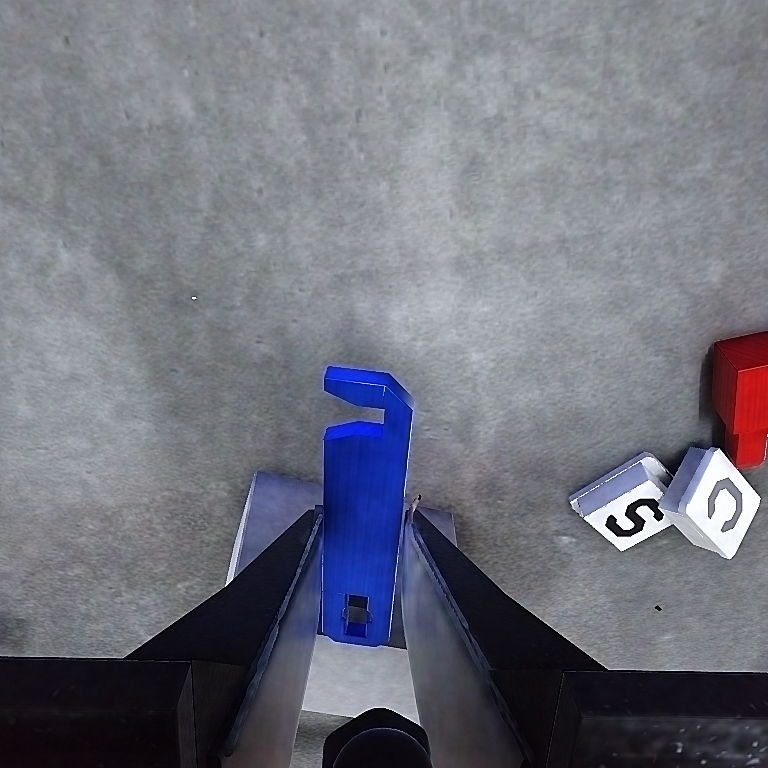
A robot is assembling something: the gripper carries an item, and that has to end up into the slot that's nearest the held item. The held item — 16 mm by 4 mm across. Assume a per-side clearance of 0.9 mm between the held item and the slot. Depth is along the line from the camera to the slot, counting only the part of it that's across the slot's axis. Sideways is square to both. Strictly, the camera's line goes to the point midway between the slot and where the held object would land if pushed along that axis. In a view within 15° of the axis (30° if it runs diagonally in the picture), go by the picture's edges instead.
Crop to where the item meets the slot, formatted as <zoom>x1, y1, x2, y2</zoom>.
<zoom>190, 428, 530, 768</zoom>
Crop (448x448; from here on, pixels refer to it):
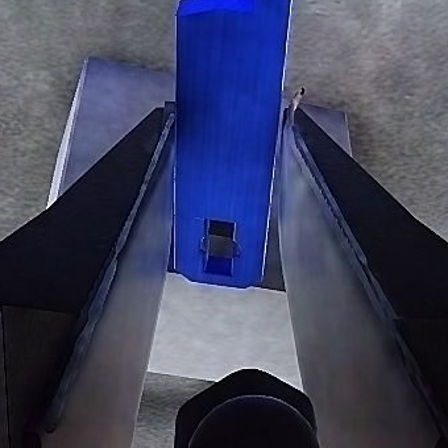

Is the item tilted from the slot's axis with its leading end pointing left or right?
Right

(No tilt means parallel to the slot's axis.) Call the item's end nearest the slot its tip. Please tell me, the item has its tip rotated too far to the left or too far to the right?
Too far to the right.

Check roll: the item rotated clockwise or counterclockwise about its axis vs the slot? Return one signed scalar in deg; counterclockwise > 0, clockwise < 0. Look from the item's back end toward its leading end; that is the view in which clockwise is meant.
-8

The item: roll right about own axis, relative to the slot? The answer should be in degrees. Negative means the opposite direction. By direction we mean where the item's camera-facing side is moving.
-8

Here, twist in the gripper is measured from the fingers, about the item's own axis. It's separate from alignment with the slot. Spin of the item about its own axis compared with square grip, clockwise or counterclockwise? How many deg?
Clockwise, 8 degrees

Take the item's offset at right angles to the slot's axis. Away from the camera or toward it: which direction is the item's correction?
Away from the camera.
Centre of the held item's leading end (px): [218, 276]
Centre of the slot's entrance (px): [212, 222]
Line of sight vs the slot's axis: 39 degrees
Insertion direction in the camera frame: [-0.31, 0.77, 0.56]
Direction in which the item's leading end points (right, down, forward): [-0.06, 0.82, 0.58]
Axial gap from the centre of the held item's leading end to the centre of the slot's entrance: 6.3 mm
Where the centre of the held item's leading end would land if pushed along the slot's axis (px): [209, 295]
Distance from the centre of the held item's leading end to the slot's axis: 16.1 mm
